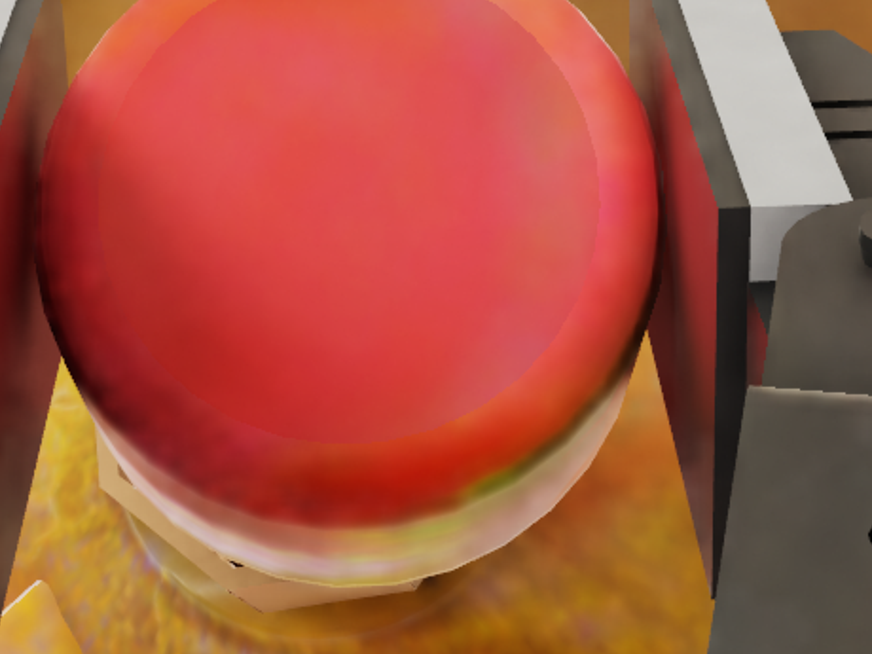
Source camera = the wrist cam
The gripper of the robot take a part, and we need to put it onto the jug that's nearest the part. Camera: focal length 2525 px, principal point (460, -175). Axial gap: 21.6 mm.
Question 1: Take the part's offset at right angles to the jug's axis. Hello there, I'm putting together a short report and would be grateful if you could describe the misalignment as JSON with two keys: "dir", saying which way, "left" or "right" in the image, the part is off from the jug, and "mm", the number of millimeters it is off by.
{"dir": "right", "mm": 7.6}

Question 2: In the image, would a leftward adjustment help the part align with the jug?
Yes

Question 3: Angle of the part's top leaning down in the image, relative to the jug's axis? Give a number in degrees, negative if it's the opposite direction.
-3

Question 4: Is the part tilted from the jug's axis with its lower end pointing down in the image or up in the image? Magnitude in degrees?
down, 3°

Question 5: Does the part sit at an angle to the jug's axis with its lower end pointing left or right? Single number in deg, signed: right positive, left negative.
-6

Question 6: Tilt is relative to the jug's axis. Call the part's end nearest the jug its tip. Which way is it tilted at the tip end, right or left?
left

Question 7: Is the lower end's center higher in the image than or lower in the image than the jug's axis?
higher

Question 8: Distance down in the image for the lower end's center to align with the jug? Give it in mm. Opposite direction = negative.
0.7

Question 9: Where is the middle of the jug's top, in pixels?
(288, 375)

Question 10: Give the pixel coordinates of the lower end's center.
(357, 298)

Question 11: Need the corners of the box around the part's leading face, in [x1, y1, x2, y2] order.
[73, 36, 637, 587]

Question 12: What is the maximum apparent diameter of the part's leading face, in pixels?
568 px

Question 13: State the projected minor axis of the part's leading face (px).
551 px

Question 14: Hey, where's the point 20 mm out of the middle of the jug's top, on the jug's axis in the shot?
(242, 317)

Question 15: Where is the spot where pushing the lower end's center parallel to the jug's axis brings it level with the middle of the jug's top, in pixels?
(394, 363)

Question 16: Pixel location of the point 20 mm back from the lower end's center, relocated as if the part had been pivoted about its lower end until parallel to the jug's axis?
(313, 222)

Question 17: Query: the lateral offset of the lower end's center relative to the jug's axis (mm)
7.6 mm
